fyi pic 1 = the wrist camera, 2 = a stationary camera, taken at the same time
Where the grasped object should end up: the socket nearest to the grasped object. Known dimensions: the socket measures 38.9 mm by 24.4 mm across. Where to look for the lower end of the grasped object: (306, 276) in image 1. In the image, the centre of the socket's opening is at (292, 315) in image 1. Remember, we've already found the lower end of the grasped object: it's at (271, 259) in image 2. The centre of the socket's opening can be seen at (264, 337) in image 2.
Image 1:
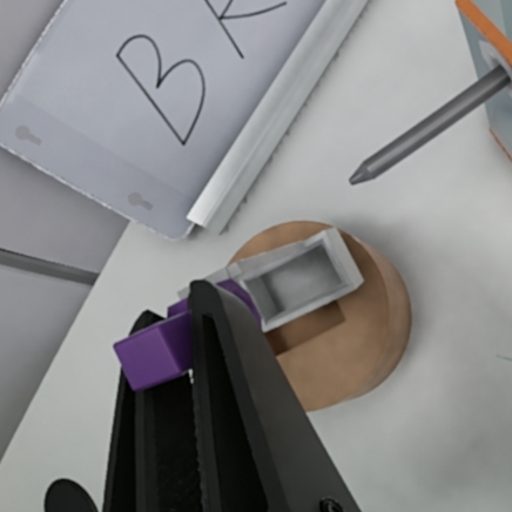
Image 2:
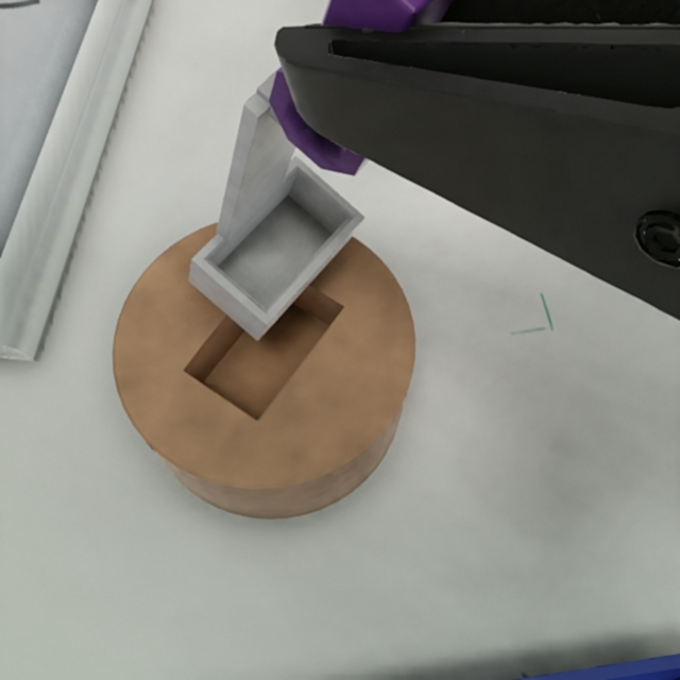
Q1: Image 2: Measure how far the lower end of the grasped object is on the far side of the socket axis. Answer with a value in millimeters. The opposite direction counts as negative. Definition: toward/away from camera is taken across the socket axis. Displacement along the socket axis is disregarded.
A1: +17.1
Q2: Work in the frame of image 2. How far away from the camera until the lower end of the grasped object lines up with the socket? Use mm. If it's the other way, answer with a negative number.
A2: -17.1
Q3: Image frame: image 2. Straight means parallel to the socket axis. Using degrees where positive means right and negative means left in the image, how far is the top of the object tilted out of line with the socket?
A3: 11°
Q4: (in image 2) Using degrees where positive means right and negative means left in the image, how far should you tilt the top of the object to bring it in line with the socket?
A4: -11°
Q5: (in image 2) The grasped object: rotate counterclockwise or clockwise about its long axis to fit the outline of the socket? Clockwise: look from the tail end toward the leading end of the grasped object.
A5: counterclockwise
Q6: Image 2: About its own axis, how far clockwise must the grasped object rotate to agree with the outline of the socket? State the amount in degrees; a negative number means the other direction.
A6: -3
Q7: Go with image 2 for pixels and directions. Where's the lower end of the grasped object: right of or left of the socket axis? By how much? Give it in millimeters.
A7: 5.1 mm right
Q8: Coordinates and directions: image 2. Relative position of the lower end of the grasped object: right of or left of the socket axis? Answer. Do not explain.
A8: right
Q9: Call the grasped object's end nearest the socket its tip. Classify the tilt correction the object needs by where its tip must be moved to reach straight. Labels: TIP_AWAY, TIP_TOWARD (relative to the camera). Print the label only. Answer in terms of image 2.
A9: TIP_TOWARD
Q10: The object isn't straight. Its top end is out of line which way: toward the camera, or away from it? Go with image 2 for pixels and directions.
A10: toward
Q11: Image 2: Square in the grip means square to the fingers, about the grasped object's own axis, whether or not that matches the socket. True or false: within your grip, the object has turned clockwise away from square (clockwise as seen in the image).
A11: True
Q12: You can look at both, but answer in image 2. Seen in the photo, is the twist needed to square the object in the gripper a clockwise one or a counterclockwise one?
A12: It's a counterclockwise twist.
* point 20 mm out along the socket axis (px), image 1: (268, 312)
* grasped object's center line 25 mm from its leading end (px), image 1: (284, 288)
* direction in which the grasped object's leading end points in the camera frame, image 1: [0.39, 0.10, 0.92]
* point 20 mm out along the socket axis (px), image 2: (257, 301)
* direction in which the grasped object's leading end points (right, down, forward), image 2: [-0.25, 0.23, 0.94]
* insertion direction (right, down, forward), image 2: [-0.01, 0.42, 0.91]
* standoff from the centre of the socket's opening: 9.6 mm
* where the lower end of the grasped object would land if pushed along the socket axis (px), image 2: (274, 278)
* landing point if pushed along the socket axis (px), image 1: (316, 278)
